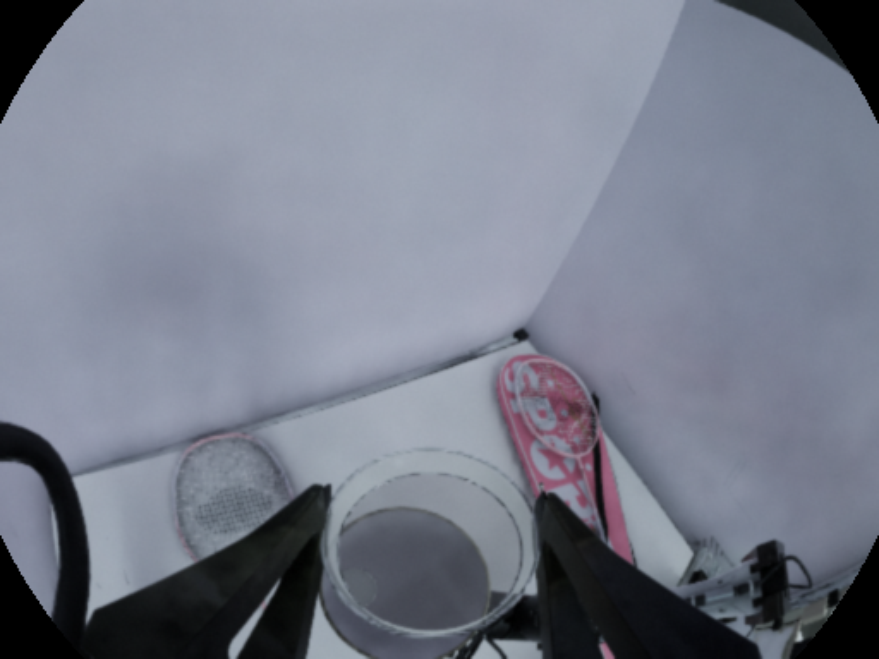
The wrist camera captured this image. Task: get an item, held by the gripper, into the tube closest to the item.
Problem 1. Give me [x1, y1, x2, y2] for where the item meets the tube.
[320, 369, 610, 659]
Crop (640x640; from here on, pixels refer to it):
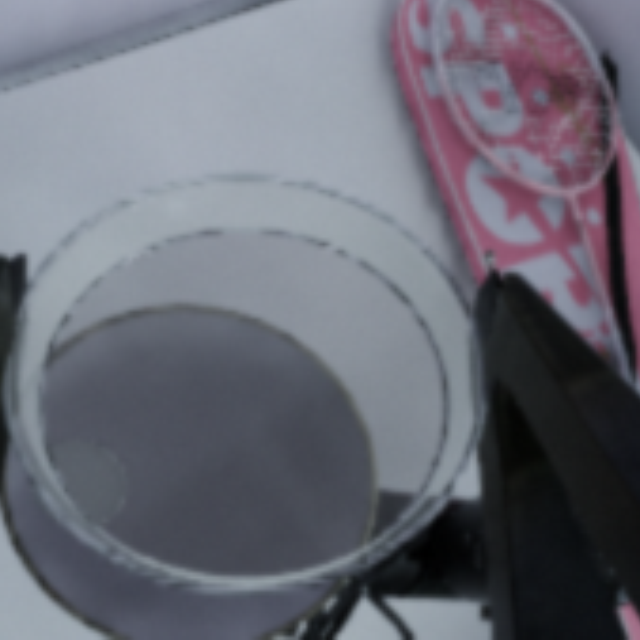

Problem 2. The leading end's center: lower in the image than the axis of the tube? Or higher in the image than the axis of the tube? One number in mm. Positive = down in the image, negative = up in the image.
-13.5

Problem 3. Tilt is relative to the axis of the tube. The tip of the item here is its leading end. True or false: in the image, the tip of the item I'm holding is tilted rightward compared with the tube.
True

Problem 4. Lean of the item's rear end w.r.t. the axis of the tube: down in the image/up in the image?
Up

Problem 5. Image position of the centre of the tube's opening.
(195, 479)

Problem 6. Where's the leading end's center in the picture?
(243, 392)

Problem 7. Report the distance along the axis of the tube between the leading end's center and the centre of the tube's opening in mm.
Unclear when looking along the axis: probably 15 to 29 mm. A side view would settle it.

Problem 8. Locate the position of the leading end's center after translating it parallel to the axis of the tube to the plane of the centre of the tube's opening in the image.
(215, 406)
